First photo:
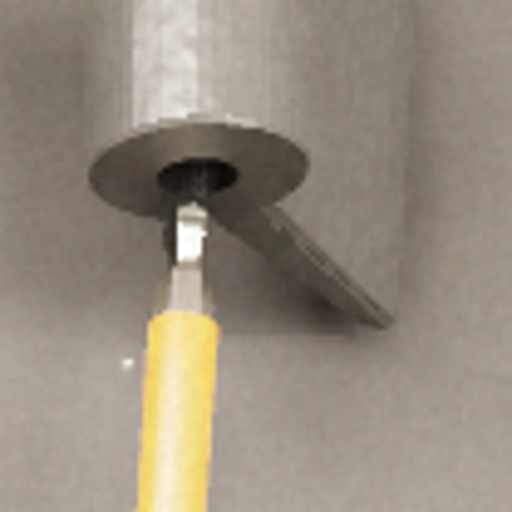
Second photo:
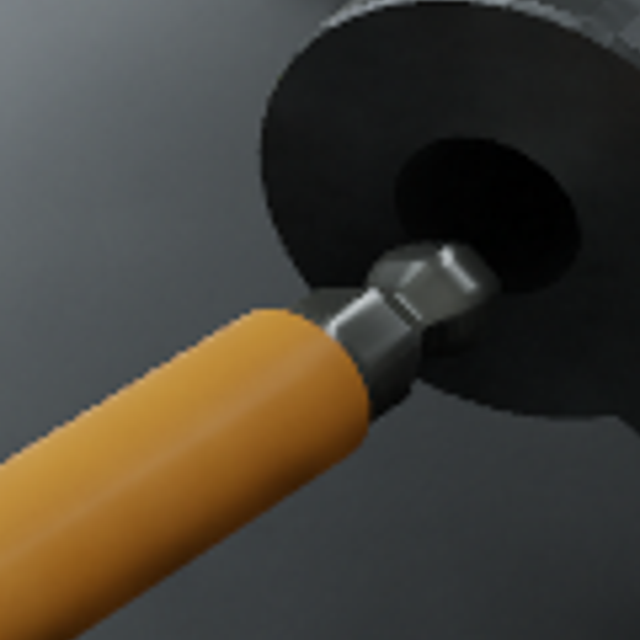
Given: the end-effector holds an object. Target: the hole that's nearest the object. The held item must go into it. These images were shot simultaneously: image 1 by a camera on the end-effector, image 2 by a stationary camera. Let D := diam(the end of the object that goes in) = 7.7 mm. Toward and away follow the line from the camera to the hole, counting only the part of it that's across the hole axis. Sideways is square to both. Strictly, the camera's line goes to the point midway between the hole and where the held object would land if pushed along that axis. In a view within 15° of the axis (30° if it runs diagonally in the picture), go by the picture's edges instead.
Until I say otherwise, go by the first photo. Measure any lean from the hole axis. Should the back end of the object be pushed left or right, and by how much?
Right, 4°
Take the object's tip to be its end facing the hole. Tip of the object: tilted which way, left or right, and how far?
4° to the right
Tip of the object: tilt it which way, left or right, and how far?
4° to the left
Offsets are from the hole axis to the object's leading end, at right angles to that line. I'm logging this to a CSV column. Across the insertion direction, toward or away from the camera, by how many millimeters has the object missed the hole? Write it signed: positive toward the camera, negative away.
-2.0
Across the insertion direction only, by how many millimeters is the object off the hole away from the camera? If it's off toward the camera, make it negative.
+2.0 mm
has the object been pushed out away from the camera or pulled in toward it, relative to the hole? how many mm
pushed out away from the camera, 2.0 mm
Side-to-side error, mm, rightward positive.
-0.7 mm
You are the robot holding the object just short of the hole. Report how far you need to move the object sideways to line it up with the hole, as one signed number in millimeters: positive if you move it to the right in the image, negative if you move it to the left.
+0.7 mm
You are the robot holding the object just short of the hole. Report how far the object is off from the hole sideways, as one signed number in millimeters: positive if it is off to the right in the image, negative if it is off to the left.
-0.7 mm
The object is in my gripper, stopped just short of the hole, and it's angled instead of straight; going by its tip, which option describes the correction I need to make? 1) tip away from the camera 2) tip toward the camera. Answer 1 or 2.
2
